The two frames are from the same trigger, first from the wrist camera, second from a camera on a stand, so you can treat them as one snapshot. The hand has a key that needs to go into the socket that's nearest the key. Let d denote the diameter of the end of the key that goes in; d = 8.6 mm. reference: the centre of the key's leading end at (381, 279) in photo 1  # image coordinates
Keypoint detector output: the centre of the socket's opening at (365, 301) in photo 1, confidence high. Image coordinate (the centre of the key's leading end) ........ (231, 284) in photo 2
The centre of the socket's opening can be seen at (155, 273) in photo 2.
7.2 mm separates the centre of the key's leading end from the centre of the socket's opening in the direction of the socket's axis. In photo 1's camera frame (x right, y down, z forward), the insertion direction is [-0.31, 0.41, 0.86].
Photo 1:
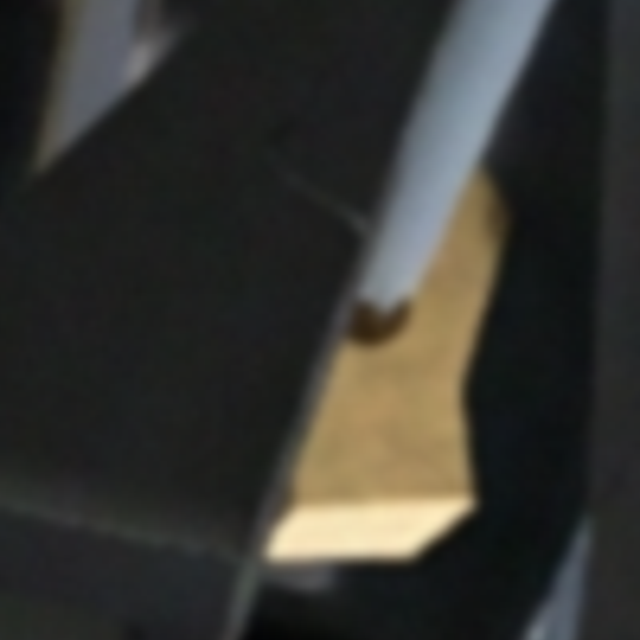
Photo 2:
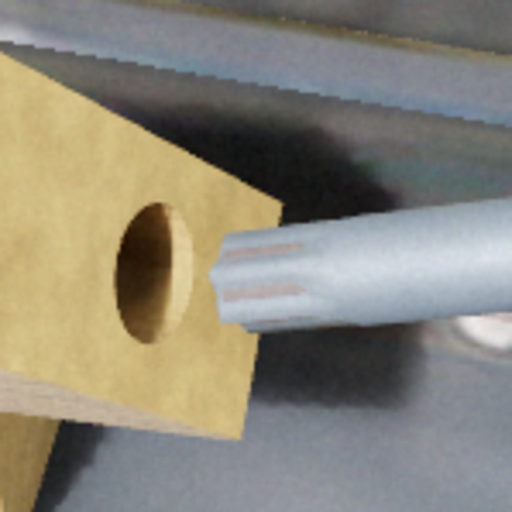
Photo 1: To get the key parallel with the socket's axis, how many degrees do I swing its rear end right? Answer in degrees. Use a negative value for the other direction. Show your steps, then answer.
Leading end at (381, 279)
50 mm back along its center line: (435, 150)
If it were straight, that would be at (503, 123)
The difference has a component of 66.7 px left
At about 9.52 px/mm, that's 66.7 / 9.52 = 7.0 mm
Its rear end leans asin(7.0 / 50) = 8° that way, so its leading end points right
Answer: 8
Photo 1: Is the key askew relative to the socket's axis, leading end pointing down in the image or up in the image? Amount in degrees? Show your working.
Leading end at (381, 279)
50 mm back along its center line: (435, 150)
If it were straight, that would be at (503, 123)
The difference has a component of 32.5 px down in the image
At about 9.06 px/mm, that's 32.5 / 9.06 = 3.6 mm
Its rear end leans asin(3.6 / 50) = 4° that way, so its leading end points up in the image
Answer: up, 4°
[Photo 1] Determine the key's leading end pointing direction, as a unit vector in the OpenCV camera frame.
[-0.17, 0.35, 0.92]
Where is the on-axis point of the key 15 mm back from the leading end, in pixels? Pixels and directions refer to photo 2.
(395, 267)
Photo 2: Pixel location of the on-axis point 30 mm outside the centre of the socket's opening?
(488, 301)
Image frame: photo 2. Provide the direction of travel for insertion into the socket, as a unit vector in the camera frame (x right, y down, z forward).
[-0.89, -0.04, 0.46]
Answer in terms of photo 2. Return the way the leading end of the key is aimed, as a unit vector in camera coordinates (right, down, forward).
[-0.87, 0.12, 0.47]
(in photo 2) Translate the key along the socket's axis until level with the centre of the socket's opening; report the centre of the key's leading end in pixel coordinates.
(157, 278)
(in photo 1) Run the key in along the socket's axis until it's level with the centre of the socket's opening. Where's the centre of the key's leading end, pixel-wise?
(367, 297)
